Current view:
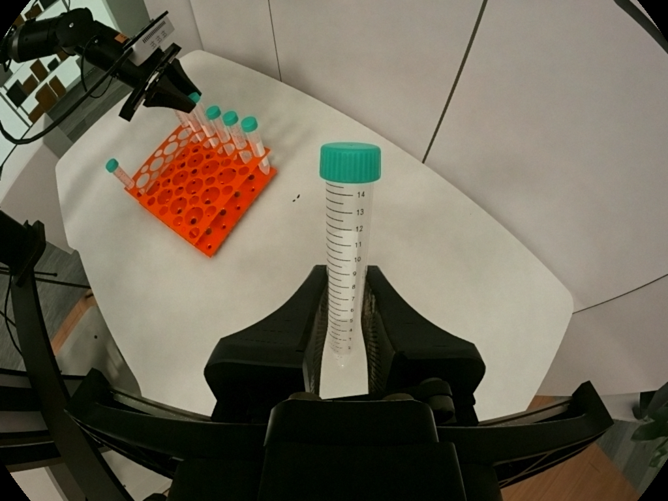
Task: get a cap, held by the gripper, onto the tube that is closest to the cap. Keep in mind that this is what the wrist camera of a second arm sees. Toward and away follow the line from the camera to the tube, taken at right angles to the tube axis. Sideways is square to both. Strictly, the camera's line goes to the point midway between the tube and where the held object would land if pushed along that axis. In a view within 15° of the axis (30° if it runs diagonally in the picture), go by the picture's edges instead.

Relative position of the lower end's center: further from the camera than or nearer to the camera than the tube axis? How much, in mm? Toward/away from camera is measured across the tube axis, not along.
Can't tell exactly from this view: probably between 5.0 mm nearer and 9.0 mm further. A closer look or another angle would help.
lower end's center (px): (194, 101)
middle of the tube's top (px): (197, 105)
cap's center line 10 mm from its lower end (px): (191, 96)
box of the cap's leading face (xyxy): [188, 96, 200, 106]
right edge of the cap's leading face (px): (200, 97)
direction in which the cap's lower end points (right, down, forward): [0.17, 0.35, 0.92]
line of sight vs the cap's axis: 66°
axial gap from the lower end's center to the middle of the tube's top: 7.6 mm
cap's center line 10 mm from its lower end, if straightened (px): (192, 96)
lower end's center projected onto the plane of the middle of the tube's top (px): (196, 104)
